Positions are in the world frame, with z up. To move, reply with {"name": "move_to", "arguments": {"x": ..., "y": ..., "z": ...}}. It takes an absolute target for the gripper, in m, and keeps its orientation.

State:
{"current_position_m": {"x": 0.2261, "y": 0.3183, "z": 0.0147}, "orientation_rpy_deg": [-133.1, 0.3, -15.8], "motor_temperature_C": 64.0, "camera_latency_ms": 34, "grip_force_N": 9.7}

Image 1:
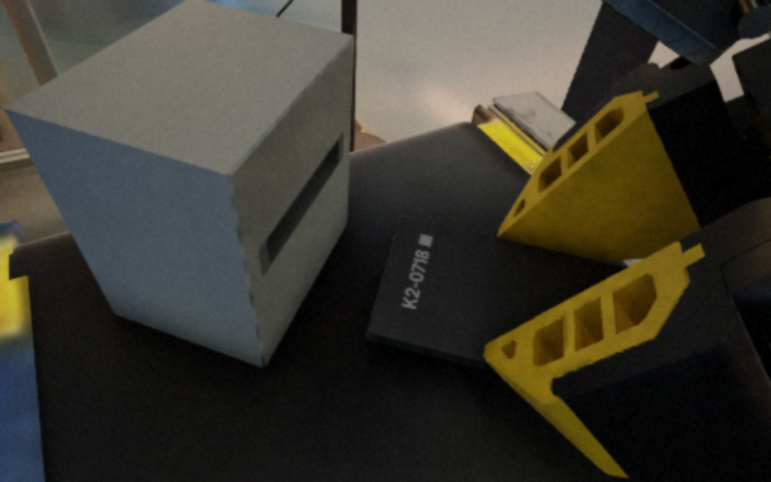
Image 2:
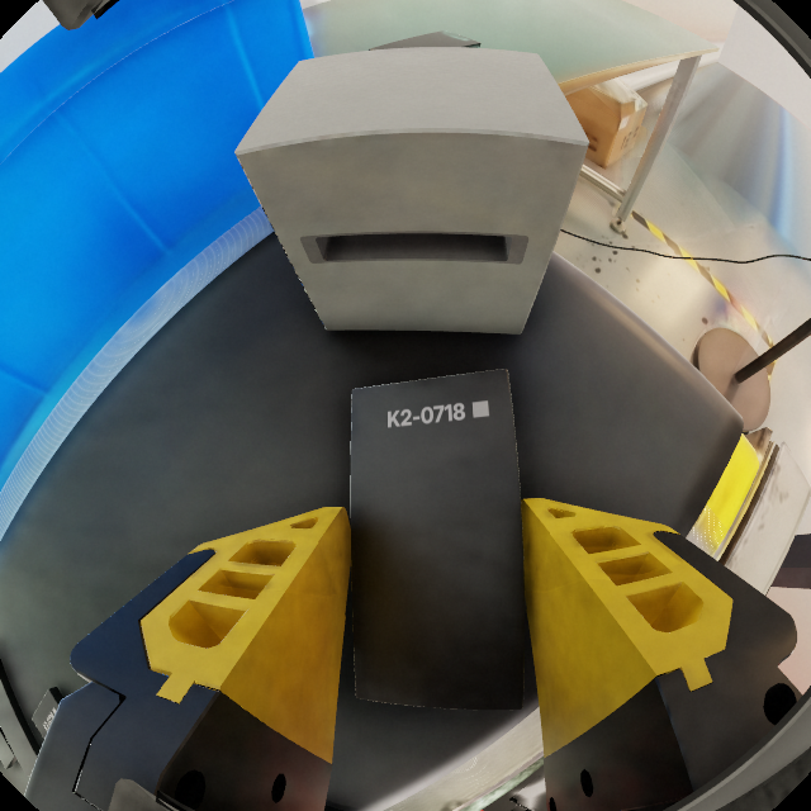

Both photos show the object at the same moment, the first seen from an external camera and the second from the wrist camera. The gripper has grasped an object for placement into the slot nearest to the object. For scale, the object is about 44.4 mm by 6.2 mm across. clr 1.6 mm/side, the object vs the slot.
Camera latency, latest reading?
34 ms
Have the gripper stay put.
{"name": "move_to", "arguments": {"x": 0.2261, "y": 0.3183, "z": 0.0147}}
